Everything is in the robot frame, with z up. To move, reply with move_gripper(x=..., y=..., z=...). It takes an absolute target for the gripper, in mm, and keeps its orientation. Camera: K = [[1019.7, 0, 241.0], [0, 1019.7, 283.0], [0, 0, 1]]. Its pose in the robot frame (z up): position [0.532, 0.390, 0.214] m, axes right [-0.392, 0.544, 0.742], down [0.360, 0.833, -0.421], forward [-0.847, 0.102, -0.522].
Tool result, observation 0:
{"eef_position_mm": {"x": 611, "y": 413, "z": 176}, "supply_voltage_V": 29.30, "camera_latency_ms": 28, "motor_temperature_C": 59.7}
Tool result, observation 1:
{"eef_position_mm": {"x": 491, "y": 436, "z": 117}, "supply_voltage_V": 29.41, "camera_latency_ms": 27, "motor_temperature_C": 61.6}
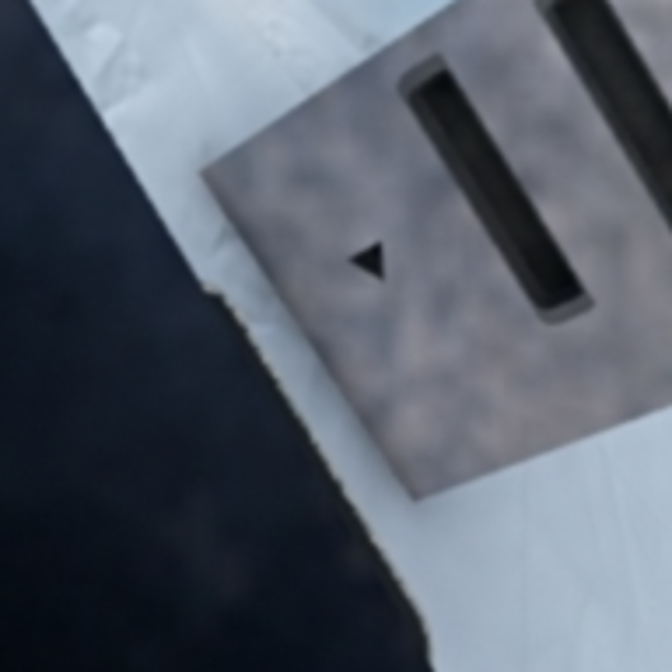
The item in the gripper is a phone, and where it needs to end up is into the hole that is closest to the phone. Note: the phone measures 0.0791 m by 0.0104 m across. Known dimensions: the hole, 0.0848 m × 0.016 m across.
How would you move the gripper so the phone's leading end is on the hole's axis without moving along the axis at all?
move_gripper(x=491, y=437, z=118)
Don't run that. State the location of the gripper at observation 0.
{"x": 611, "y": 413, "z": 176}
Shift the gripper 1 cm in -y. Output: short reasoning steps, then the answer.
Now at {"x": 491, "y": 436, "z": 117}
Move by {"x": 0, "y": -10, "z": 0}
x: 491 + 0 = 491
y: 436 - 10 = 426
z: 117 + 0 = 117
Final answer: move_gripper(x=491, y=426, z=117)
